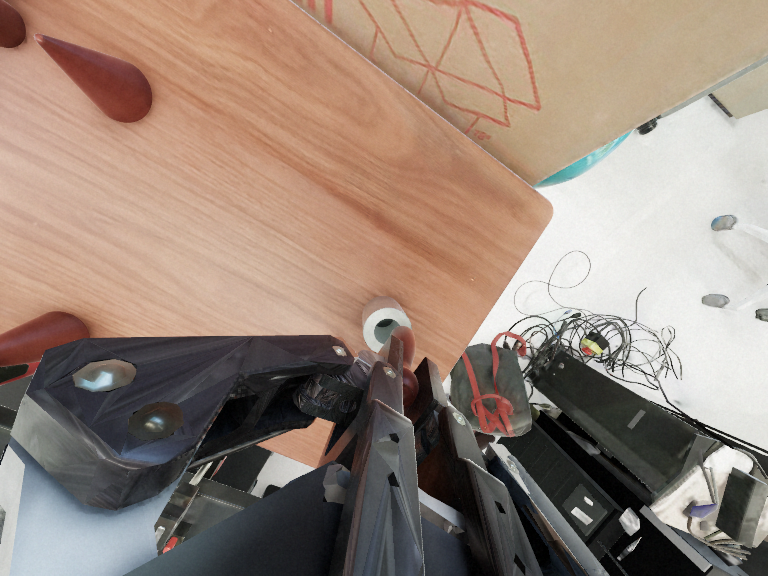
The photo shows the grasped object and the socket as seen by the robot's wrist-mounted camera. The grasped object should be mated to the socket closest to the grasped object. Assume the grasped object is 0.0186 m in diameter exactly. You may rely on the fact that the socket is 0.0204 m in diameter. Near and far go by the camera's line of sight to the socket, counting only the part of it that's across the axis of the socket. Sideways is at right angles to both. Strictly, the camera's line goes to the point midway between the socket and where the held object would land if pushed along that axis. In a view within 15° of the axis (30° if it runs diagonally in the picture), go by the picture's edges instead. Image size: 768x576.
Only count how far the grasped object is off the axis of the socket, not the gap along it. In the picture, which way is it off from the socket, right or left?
right
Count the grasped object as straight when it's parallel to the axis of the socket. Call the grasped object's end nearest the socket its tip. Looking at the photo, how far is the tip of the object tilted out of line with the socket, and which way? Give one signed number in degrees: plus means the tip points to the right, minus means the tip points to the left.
10.2°
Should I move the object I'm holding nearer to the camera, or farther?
I should move it nearer.
